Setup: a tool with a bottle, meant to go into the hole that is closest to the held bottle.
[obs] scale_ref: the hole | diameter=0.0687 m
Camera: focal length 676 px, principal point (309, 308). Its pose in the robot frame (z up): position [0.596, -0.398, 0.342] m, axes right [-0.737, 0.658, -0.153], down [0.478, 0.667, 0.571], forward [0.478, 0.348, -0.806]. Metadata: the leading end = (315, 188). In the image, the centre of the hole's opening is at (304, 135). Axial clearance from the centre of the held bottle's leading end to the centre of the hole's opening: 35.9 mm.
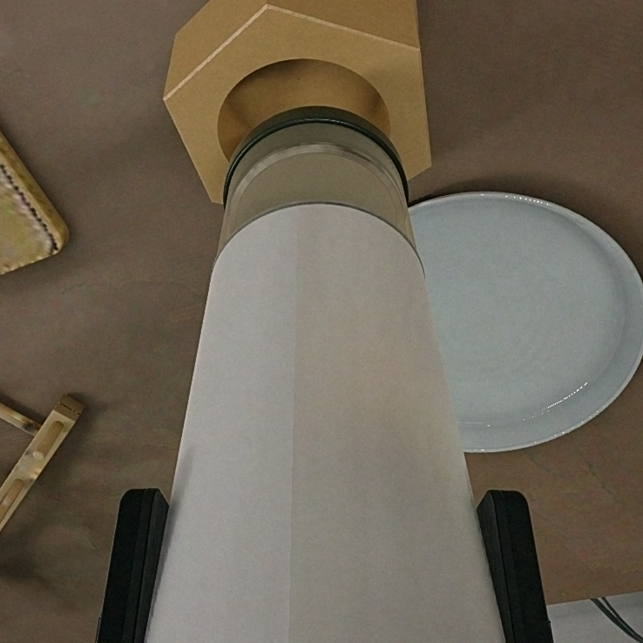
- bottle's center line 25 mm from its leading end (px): (316, 226)
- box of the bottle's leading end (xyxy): [227, 103, 403, 261]
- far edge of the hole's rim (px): (304, 197)
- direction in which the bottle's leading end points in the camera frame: [0.00, -0.63, 0.78]
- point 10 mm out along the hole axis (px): (303, 152)
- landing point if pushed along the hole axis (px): (315, 124)

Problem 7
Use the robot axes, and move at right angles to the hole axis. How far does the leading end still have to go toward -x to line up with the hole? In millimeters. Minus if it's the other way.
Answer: -7

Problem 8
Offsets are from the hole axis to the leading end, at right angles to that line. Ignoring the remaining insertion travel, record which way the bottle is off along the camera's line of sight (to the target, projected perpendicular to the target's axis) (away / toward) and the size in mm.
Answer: Toward, 5 mm

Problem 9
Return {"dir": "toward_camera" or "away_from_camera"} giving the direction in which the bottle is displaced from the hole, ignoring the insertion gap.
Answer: {"dir": "toward_camera"}

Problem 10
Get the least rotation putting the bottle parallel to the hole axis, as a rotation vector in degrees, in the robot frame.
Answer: [-11, 10, -2]

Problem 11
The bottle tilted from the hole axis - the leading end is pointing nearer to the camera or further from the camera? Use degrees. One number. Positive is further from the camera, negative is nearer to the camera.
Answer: 15

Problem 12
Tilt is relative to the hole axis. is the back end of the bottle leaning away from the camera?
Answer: no

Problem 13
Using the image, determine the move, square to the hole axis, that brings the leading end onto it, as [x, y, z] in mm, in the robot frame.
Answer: [6.8, 0.8, -1.1]
